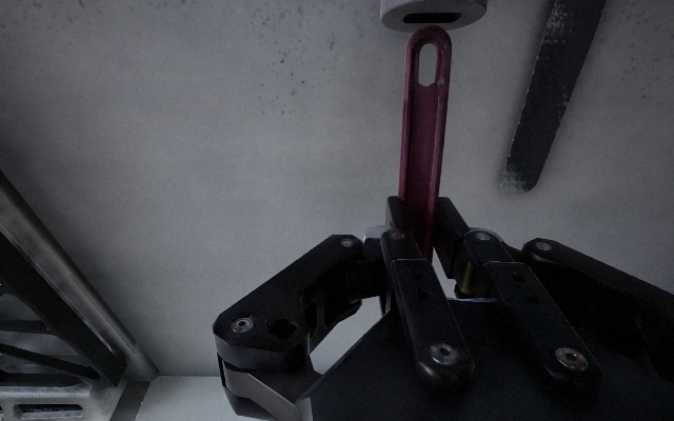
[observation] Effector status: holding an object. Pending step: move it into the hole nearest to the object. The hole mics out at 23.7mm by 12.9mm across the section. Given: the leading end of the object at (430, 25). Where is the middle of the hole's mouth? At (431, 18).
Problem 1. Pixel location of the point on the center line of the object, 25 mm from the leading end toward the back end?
(426, 87)

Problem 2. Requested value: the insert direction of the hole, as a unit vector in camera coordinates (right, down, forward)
[0.00, -0.98, -0.20]

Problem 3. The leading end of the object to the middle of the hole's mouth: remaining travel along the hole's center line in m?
0.0023 m

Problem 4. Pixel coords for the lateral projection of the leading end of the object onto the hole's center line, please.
(431, 24)

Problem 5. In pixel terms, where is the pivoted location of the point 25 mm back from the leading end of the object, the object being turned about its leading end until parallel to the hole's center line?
(427, 87)

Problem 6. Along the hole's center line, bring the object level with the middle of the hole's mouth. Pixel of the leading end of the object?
(430, 19)

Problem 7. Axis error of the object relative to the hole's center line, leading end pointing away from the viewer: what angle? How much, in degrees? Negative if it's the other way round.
+1

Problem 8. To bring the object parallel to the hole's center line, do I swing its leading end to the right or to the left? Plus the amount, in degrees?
1 degree left

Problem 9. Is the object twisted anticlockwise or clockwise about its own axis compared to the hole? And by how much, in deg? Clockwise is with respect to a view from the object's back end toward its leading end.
8 degrees anticlockwise
